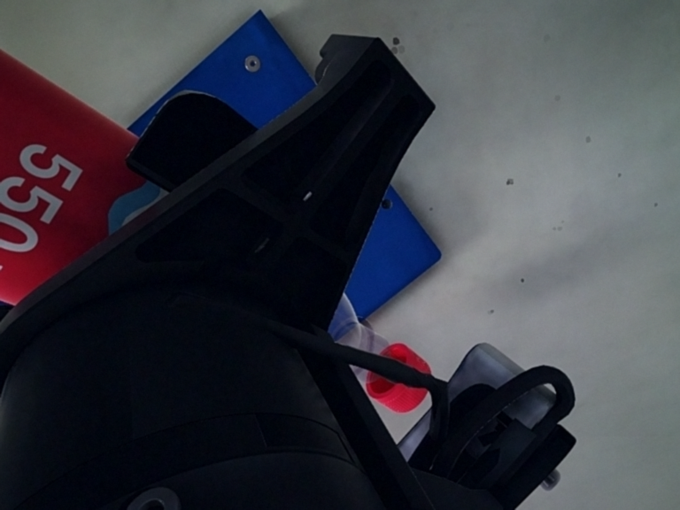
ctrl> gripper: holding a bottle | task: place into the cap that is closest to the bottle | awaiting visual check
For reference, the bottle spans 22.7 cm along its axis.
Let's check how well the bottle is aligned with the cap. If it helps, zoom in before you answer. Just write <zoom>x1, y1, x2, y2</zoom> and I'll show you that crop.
<zoom>330, 330, 430, 430</zoom>
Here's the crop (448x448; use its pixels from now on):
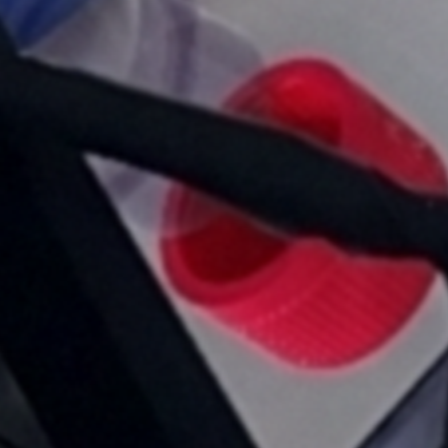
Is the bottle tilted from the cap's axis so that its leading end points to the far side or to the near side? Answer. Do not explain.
far side
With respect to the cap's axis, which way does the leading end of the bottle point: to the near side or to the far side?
far side
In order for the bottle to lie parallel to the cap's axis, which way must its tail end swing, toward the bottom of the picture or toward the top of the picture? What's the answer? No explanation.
up
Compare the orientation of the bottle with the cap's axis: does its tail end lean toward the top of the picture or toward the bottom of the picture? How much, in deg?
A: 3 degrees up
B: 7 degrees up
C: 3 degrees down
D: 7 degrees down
D
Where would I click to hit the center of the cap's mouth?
(256, 177)
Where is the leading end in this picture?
(183, 126)
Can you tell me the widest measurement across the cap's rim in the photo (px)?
230 px
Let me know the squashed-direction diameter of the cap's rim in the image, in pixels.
130 px
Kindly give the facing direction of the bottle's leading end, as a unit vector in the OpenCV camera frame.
[0.69, 0.46, 0.56]
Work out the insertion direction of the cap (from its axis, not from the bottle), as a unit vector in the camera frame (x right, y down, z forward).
[0.73, 0.59, 0.33]
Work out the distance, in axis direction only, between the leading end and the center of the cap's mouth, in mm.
11 mm
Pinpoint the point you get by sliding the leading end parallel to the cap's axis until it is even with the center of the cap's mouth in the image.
(249, 173)
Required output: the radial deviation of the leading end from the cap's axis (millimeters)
2 mm
